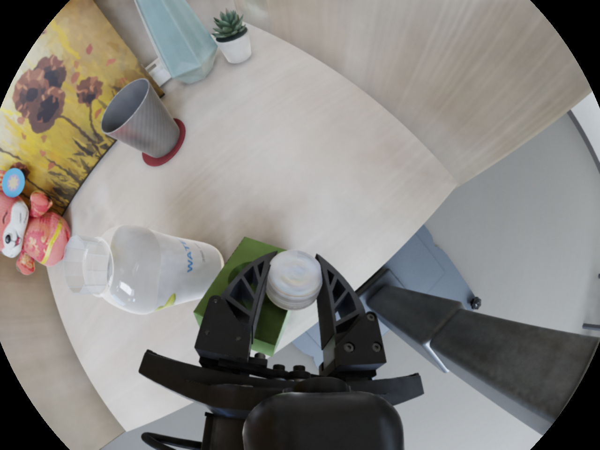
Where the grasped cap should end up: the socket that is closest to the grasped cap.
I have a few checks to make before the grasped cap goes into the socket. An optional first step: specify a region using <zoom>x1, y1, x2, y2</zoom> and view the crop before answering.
<zoom>180, 190, 410, 420</zoom>
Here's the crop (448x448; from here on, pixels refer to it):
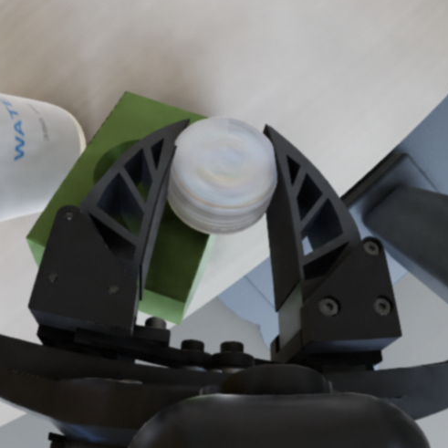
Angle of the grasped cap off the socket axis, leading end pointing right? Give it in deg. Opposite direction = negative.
0
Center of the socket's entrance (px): (146, 178)
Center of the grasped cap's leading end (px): (218, 186)
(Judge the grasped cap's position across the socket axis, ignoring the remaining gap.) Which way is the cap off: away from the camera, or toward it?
toward
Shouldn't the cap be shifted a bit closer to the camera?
No
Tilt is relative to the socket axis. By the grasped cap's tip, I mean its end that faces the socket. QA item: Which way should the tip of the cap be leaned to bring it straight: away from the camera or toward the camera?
The tip should be leaned 10° toward the camera.
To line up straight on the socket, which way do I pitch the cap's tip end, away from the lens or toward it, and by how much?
Toward the lens, 10°
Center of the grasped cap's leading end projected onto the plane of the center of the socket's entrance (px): (214, 202)
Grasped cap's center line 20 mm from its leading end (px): (226, 160)
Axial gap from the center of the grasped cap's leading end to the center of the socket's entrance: 10.9 mm
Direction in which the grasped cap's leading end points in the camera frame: [-0.16, 0.67, 0.72]
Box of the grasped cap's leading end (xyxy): [164, 142, 270, 236]
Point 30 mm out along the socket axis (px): (149, 128)
